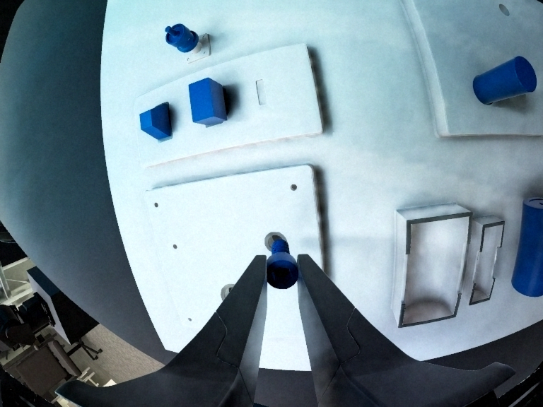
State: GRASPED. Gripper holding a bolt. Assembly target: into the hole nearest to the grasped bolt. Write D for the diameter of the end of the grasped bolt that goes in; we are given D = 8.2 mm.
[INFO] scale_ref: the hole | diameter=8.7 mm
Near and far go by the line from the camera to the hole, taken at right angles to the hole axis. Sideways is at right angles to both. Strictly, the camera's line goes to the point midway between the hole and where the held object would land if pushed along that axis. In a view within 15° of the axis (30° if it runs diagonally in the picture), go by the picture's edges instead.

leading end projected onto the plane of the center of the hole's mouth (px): [285, 237]
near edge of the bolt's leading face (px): [284, 239]
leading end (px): [280, 246]
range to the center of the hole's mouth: 13.0 cm
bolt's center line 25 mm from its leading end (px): [281, 270]
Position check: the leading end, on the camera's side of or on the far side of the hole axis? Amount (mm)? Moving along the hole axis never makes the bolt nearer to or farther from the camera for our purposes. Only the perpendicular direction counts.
camera's side, 5.5 mm
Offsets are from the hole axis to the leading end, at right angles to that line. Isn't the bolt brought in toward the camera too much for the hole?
Yes
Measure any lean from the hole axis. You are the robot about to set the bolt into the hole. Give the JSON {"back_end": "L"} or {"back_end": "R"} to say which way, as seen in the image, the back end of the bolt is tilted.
{"back_end": "R"}
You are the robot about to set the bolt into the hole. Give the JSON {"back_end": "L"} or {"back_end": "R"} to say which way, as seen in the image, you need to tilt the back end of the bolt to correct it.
{"back_end": "L"}
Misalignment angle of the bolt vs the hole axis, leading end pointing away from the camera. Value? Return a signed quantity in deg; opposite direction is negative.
6
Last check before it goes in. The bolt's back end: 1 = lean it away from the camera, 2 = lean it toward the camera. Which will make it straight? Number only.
1
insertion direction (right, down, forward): [0.23, -0.21, 0.95]
